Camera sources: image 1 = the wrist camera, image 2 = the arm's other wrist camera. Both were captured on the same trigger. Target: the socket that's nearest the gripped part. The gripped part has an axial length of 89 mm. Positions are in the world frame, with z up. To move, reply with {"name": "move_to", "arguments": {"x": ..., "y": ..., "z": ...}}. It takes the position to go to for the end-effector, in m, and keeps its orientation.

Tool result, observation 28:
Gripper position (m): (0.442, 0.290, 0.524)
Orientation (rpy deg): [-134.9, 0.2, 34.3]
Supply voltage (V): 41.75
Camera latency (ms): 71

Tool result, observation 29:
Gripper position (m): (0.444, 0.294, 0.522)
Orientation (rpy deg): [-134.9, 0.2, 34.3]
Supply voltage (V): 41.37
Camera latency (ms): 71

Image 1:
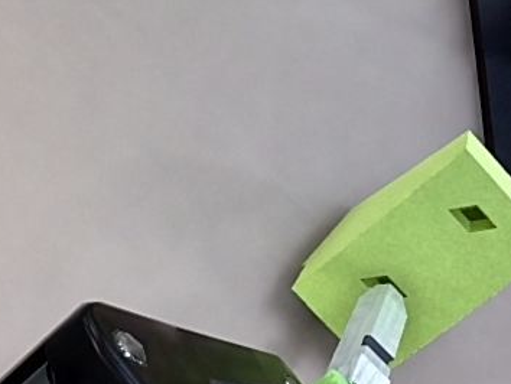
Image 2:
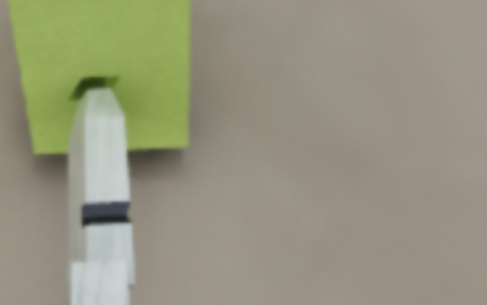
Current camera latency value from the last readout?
71 ms
